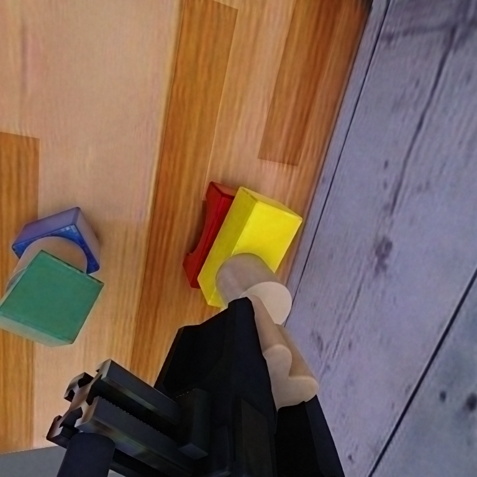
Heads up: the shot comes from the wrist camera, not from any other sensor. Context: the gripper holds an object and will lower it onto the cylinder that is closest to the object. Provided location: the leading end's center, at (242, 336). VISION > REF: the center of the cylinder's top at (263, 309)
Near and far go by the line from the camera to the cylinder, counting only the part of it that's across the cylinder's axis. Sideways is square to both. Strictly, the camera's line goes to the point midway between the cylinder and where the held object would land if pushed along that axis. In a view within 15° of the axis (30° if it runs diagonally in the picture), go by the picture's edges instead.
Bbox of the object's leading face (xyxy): [188, 290, 291, 378]
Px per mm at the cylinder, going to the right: 2.3
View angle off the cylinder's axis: 42°
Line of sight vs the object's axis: 43°
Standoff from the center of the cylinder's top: 26.8 mm
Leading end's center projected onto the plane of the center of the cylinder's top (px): (221, 294)
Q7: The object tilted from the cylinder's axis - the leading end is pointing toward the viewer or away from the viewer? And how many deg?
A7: 2° away
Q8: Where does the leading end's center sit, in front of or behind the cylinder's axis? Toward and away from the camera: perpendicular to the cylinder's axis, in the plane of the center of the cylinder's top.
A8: In front
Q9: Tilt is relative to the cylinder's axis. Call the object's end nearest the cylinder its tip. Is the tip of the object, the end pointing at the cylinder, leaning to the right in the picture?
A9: Yes
